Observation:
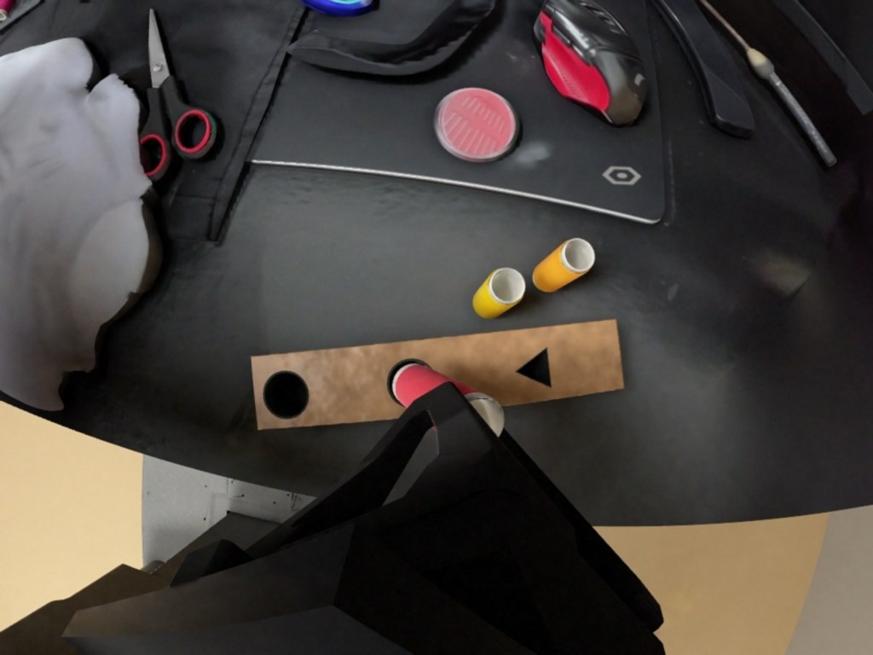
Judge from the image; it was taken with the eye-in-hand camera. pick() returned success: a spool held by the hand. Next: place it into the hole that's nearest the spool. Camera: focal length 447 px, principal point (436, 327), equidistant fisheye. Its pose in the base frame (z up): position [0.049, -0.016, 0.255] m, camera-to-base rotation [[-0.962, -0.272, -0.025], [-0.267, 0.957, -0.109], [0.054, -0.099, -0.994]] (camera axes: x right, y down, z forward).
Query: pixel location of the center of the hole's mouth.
(411, 383)

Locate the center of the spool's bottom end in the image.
(412, 384)

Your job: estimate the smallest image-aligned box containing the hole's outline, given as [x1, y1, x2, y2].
[389, 360, 434, 406]

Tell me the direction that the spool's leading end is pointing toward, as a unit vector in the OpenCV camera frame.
[-0.37, -0.08, 0.93]

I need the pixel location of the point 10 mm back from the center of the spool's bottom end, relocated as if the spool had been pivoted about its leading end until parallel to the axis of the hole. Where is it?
(412, 385)

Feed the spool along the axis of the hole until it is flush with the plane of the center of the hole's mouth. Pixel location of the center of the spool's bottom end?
(412, 382)

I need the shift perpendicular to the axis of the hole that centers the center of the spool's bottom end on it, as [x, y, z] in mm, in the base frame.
[0.2, 0.6, 0.0]

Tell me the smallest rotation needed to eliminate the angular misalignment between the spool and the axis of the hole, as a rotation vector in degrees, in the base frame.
[5, 21, 0]

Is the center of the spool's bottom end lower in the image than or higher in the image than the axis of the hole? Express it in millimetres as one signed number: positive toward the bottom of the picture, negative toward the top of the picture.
-0.5

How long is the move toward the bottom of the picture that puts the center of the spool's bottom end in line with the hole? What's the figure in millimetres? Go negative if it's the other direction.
0.5

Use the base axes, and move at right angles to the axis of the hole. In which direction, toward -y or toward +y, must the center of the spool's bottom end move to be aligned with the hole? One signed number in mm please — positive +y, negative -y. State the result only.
0.6

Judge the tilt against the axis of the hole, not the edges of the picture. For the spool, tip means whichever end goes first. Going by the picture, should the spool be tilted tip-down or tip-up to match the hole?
tip-down

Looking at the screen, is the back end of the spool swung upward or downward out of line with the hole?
downward

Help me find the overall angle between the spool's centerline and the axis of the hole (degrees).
21.2°

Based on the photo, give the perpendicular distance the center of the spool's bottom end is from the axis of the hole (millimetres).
0.6 mm
